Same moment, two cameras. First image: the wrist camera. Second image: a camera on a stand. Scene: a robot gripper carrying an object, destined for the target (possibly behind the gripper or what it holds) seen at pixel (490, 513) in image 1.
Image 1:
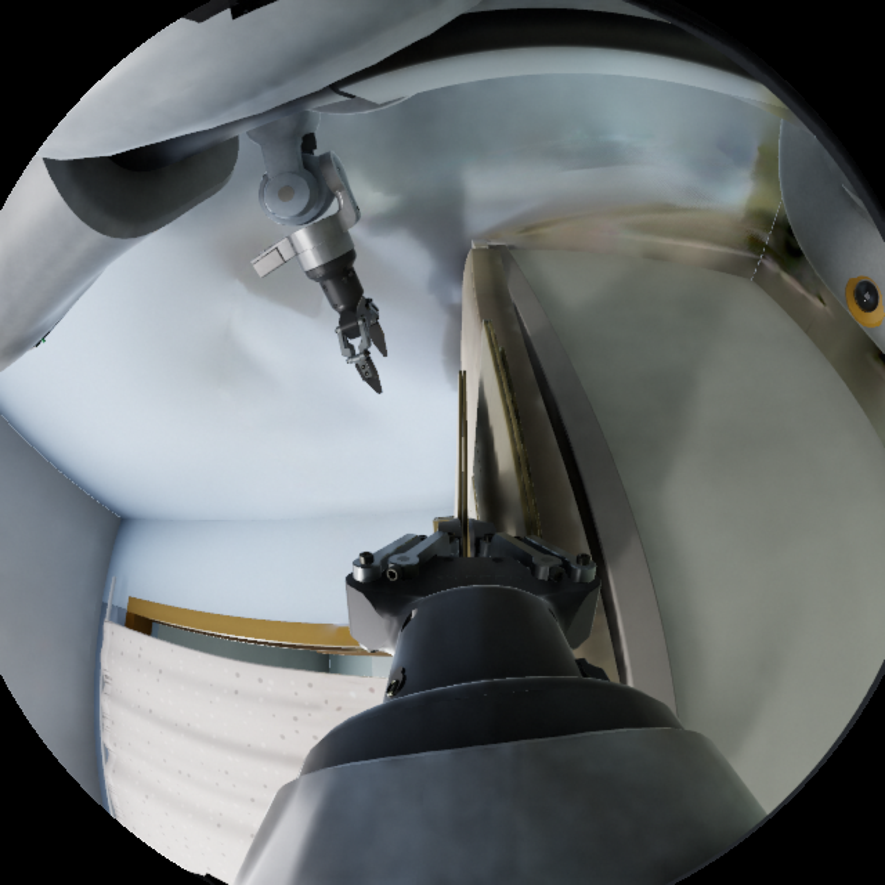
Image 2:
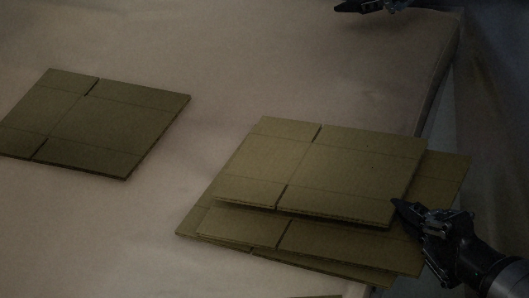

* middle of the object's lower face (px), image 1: [462, 513]
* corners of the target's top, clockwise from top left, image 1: [482, 318], [541, 635], [490, 624], [472, 469]
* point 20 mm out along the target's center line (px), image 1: [469, 515]
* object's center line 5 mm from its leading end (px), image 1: [457, 513]
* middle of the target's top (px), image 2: [335, 194]
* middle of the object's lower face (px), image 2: [322, 171]
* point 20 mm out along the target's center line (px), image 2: [333, 181]
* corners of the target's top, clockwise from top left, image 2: [262, 122], [473, 155], [418, 275], [193, 233]
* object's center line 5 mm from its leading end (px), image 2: [322, 167]
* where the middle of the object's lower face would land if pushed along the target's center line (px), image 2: [324, 187]
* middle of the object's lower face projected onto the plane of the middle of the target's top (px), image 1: [488, 510]
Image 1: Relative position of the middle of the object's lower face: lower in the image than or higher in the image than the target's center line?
higher
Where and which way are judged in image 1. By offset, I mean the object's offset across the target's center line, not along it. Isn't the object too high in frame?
Yes
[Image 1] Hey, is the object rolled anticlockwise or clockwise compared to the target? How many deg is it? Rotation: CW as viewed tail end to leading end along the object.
anticlockwise, 3°
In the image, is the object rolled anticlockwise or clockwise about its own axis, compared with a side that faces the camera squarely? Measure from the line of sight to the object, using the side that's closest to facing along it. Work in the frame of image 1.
anticlockwise
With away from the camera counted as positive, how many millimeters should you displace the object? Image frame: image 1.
-18.3 mm
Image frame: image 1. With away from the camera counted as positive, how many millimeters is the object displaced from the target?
18.3 mm
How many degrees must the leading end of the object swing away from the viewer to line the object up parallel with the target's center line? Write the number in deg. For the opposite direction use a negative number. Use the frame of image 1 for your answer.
0
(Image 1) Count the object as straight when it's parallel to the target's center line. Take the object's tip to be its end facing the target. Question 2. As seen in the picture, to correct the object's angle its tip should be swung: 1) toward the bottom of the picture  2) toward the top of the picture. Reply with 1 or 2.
2
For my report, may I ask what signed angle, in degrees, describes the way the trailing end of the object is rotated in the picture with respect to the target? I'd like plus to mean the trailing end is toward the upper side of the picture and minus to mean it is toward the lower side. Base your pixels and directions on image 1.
+7°
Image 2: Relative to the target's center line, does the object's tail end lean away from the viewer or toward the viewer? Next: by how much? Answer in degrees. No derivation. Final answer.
away, 5°
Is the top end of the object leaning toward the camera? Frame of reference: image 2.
No
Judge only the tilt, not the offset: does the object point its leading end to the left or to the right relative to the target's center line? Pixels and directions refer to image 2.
left
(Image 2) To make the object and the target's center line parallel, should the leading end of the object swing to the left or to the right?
right
